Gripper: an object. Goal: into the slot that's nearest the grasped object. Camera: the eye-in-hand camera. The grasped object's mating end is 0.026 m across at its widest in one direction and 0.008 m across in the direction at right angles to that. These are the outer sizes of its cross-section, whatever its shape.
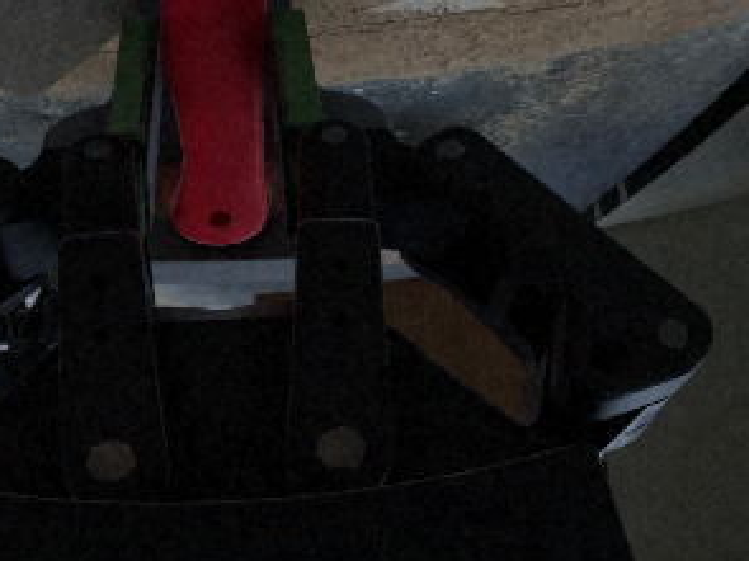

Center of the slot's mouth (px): (218,190)
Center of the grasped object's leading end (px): (220,236)
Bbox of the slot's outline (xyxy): [163, 166, 273, 213]
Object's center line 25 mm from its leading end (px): (217,182)
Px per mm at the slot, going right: 3.4
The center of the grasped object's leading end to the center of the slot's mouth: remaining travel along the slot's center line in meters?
Can't tell exactly from nearly end-on: about 0.000 to 0.017 m. A side view would settle it.
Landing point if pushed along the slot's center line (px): (220,237)
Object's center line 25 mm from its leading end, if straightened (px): (217,218)
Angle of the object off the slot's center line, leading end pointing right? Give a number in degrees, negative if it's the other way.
0
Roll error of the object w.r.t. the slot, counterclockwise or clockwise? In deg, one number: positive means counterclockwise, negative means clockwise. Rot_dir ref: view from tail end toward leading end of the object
1
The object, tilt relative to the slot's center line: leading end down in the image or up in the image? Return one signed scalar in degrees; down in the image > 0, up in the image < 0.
24
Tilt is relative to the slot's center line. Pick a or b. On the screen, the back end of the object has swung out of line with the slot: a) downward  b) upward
b
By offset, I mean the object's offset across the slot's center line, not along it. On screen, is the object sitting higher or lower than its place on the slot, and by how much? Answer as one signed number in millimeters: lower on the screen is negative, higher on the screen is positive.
-14 mm
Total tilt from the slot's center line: 24°
